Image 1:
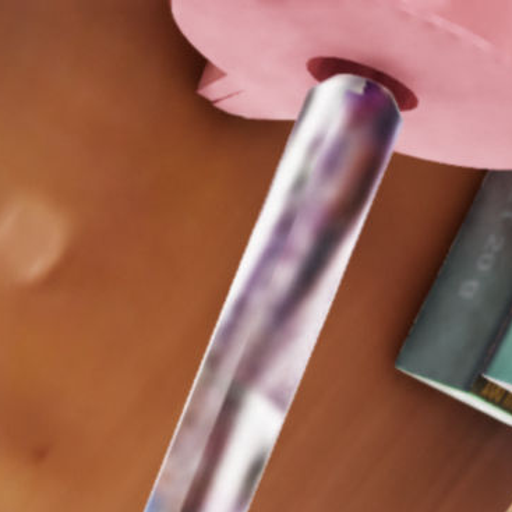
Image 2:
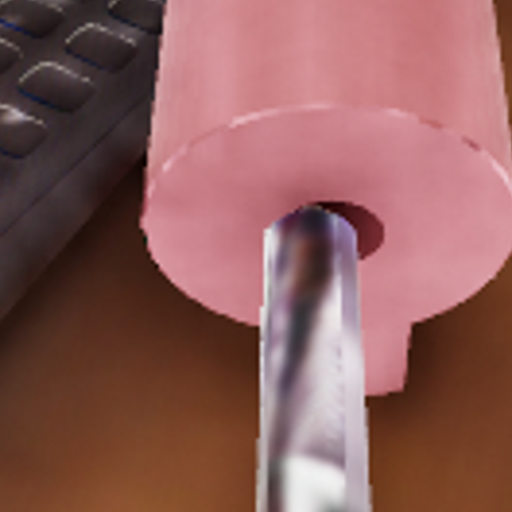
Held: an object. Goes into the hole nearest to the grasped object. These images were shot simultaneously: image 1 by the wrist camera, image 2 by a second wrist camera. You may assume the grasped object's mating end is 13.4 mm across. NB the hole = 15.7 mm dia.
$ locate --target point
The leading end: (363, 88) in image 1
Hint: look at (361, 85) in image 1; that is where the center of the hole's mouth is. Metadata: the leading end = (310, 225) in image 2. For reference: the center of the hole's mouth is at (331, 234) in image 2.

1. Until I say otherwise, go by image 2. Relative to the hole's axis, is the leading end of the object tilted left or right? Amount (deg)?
left, 1°

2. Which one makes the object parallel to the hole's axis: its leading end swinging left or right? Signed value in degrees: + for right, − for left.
1

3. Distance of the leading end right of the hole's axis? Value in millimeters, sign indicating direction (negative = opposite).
-3.0

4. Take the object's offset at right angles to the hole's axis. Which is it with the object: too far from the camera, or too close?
Too close to the camera, 4.5 mm.

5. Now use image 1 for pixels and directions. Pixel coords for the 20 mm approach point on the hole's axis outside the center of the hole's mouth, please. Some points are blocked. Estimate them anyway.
(299, 233)

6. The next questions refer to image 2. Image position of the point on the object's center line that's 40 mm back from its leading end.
(313, 481)

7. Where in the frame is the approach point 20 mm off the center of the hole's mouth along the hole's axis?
(332, 351)

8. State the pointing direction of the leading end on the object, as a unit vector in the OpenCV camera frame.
[-0.02, -0.75, 0.66]

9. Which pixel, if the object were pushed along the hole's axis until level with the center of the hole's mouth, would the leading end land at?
(310, 215)

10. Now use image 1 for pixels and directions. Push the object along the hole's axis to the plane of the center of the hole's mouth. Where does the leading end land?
(369, 73)

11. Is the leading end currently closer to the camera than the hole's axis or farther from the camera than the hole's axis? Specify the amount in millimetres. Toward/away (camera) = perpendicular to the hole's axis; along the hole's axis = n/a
closer, 5.4 mm

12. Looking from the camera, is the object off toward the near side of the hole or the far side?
Near side
